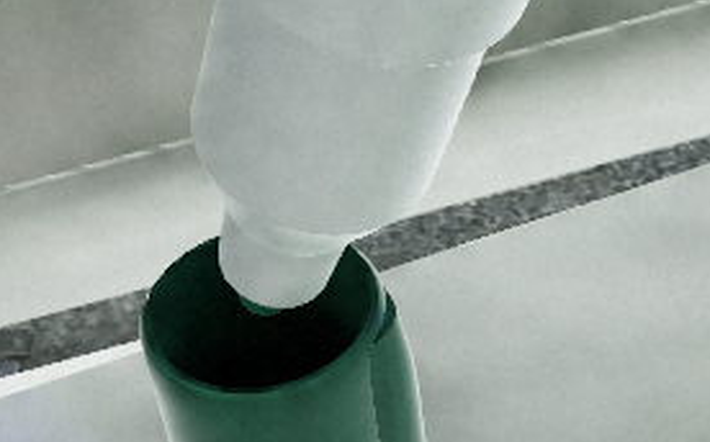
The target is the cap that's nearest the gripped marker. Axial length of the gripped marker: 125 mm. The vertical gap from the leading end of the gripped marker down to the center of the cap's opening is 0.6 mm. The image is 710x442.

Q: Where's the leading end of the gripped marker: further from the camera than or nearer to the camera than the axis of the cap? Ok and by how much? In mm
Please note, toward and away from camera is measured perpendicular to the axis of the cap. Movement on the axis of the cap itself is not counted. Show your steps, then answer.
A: Bottom at (260, 302), cap at (260, 307)
Gap along the axis ≈ 0.6 mm
Pushed straight in, it lands at (262, 309)
Its miss has a component of 2.1 px nearer to the camera
Scale that way ≈ 10.81 px/mm
Offset = 2.1 / 10.81 = 0.2 mm
=> 0.2 mm nearer

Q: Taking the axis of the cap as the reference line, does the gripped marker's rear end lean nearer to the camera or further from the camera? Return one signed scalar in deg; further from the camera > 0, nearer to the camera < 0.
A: -11

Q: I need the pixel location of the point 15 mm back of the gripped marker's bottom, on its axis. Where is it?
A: (311, 146)

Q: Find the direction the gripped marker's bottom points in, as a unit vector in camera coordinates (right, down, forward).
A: [-0.18, 0.50, 0.85]

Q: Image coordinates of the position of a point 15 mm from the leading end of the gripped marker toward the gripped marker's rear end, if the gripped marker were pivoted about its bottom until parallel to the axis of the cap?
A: (227, 117)
